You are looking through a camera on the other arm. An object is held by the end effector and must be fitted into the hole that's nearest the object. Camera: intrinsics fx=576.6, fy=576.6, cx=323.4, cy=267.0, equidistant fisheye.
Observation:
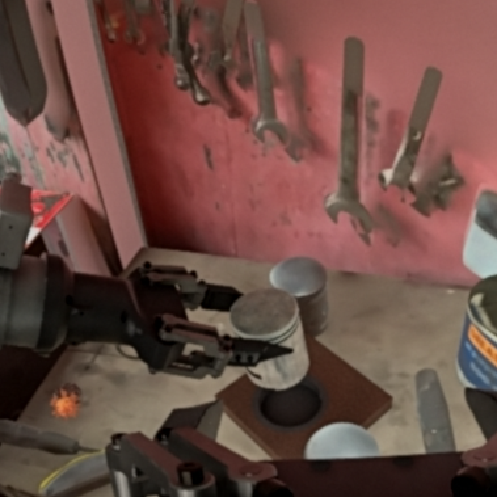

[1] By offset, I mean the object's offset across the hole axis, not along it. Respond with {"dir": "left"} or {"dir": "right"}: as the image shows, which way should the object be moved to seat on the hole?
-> {"dir": "right"}

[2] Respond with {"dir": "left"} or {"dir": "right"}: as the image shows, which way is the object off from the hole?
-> {"dir": "left"}

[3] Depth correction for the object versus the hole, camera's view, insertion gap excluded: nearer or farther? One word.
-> nearer

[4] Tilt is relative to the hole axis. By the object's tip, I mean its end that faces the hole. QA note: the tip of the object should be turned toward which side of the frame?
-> Left

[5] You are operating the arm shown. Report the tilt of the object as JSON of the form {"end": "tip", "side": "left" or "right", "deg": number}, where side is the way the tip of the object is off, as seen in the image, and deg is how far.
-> {"end": "tip", "side": "right", "deg": 4}

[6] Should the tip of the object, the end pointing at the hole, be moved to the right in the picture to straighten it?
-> No
